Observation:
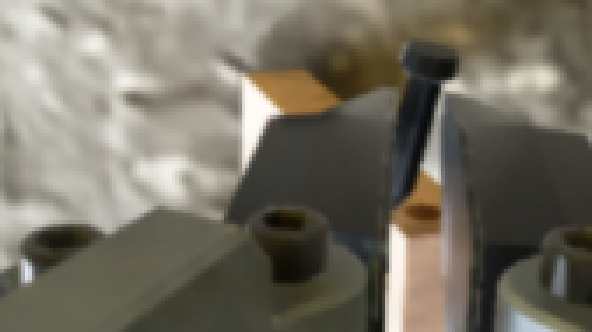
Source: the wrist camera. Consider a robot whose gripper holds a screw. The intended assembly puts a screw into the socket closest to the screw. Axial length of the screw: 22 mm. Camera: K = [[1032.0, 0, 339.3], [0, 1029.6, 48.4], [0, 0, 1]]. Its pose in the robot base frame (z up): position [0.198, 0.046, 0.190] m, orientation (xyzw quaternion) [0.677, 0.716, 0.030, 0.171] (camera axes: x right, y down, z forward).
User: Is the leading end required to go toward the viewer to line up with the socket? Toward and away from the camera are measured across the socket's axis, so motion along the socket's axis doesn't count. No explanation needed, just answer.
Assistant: No
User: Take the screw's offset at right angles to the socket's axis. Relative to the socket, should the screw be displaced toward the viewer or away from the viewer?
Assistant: Away from the viewer
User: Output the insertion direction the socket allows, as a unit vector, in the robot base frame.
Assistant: [1.00, 0.00, 0.00]
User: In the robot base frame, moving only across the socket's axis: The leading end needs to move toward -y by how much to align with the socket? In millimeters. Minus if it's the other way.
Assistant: -3.0
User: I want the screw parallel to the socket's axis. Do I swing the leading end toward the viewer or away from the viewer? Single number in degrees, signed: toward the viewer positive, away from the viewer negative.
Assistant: 0
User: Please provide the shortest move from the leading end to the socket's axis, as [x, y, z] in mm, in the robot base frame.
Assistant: [0.0, 3.0, -10.1]
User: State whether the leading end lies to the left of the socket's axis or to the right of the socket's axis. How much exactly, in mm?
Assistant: Left, 4.2 mm
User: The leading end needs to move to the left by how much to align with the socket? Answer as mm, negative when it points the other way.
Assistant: -4.2
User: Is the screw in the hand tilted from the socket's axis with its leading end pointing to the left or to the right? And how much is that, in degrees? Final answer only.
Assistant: Left, 11°
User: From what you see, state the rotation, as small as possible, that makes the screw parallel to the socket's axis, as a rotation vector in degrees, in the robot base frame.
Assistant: [0, 1, 11]
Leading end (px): (392, 208)
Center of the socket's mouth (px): (423, 212)
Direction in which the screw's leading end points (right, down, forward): [-0.21, 0.93, 0.30]
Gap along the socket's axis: 4.9 mm
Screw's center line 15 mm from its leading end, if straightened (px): (396, 98)
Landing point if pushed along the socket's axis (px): (390, 242)
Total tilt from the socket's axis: 11°
